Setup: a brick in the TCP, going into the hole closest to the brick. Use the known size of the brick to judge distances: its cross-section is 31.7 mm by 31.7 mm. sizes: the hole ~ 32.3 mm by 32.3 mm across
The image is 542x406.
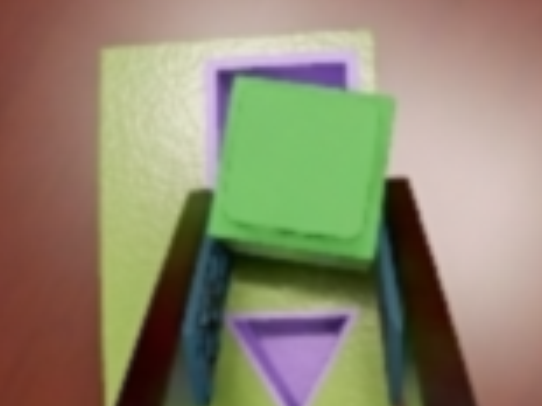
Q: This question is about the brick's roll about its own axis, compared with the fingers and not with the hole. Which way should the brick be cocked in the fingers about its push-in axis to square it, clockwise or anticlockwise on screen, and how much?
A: anticlockwise, 12°
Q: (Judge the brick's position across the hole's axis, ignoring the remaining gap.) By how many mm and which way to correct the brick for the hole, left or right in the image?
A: 6.6 mm left
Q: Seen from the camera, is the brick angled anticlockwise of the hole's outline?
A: No
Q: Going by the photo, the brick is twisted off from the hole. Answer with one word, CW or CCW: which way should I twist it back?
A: CCW
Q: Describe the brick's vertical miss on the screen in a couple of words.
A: Too far down
